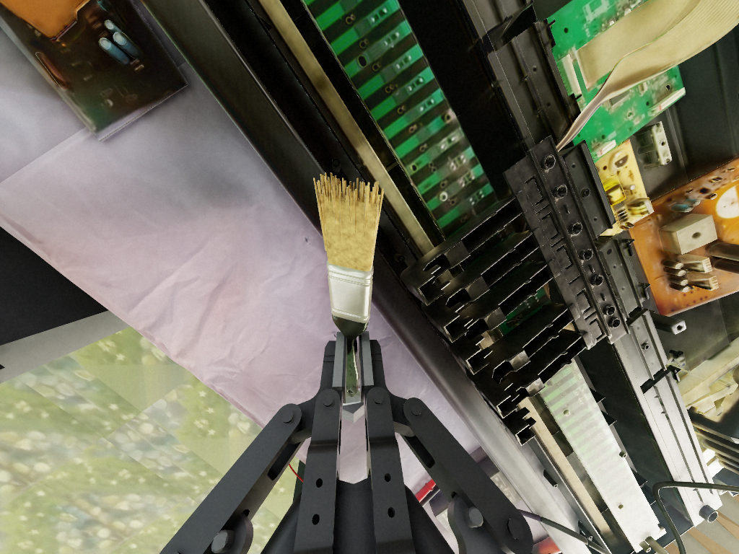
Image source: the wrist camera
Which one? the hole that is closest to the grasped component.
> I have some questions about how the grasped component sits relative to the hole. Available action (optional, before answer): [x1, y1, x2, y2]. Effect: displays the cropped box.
[290, 340, 390, 440]
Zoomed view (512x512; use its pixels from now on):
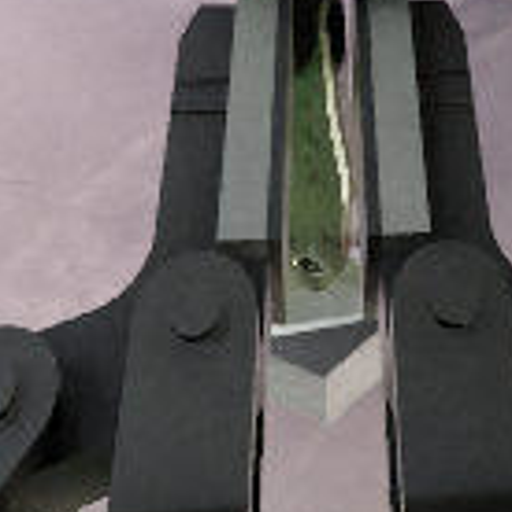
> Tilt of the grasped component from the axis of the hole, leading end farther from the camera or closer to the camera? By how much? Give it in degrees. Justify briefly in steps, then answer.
If it were straight, the grasped component would be seen about 22° from end-on
It's seen about 23° from end-on
Its back end leans 23 - 22 = 1° farther from the camera, so its leading end points closer to the camera
Answer: 1° closer
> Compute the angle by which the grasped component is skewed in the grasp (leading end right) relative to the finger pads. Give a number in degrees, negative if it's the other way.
0
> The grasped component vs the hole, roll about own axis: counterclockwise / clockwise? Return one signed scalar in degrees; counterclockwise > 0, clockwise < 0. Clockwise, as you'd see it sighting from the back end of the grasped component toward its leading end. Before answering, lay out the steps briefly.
Across its leading end, its midline runs from [298, 268] to [332, 280]
Matched to the hole, that would run from [296, 277] to [333, 271]
So it's rolled about 27° clockwise
Answer: -27
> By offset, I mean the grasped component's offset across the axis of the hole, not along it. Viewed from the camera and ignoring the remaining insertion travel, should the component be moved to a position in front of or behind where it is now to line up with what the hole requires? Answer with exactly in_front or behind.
in_front
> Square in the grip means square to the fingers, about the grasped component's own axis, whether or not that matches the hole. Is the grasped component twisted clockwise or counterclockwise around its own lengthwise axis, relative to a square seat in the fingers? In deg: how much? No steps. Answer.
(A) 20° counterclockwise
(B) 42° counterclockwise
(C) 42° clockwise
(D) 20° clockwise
D
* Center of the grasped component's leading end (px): [315, 274]
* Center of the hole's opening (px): [315, 290]
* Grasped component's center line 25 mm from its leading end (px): [314, 206]
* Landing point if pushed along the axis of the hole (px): [315, 276]
